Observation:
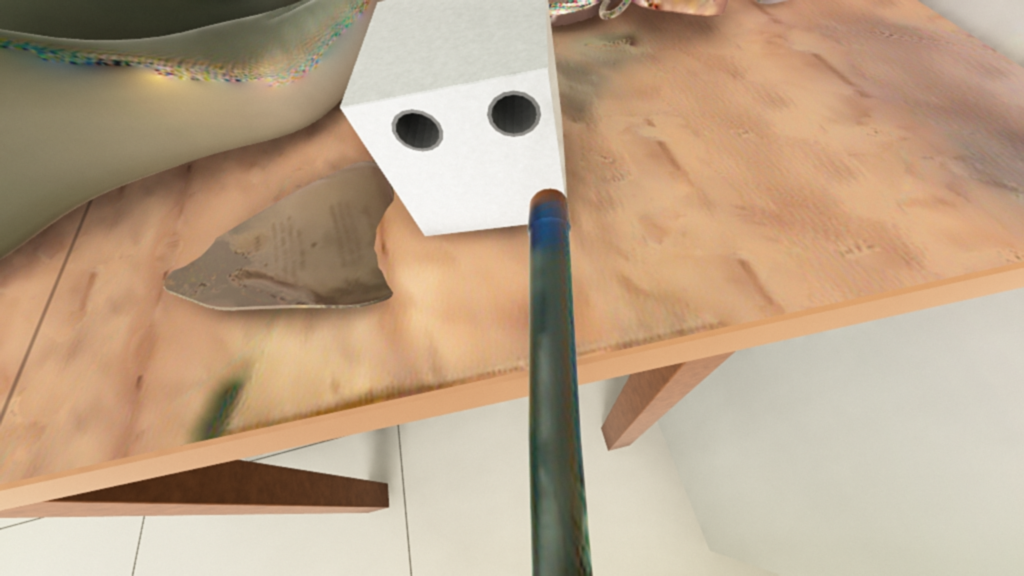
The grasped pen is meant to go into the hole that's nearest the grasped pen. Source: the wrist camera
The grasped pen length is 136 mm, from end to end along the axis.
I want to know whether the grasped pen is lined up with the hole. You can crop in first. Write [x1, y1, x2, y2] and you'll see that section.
[360, 0, 730, 370]
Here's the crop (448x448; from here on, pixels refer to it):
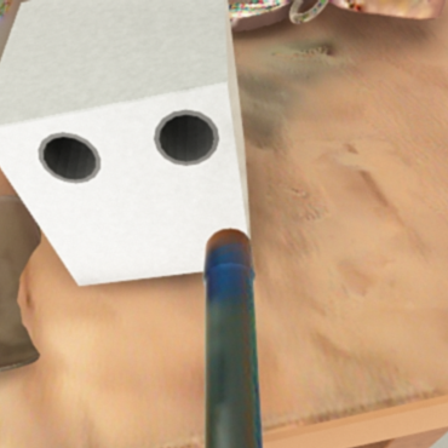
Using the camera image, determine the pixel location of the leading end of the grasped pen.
[228, 239]
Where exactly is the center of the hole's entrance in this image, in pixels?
[186, 139]
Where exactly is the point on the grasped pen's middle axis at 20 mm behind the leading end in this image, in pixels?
[231, 336]
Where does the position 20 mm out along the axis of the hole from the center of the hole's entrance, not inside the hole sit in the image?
[184, 206]
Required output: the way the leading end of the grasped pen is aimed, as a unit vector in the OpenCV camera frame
[0.02, -0.87, 0.49]
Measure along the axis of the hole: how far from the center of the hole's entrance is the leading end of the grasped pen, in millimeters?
31.4 mm
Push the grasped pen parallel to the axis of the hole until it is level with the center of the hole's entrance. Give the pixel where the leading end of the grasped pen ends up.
[224, 125]
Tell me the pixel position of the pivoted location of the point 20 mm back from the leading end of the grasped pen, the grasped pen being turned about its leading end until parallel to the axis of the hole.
[231, 336]
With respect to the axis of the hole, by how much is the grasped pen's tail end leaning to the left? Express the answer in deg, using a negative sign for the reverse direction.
0.3
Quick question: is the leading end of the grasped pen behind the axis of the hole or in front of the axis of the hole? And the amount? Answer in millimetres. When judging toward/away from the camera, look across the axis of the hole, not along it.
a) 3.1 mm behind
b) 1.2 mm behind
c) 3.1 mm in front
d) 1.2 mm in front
c
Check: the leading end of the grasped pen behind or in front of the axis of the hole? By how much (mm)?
3.1 mm in front
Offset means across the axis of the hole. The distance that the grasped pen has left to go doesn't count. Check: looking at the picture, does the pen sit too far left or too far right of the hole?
Too far right
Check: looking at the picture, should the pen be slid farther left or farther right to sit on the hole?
Farther left
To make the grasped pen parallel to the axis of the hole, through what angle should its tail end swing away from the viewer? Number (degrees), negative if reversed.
-0.1
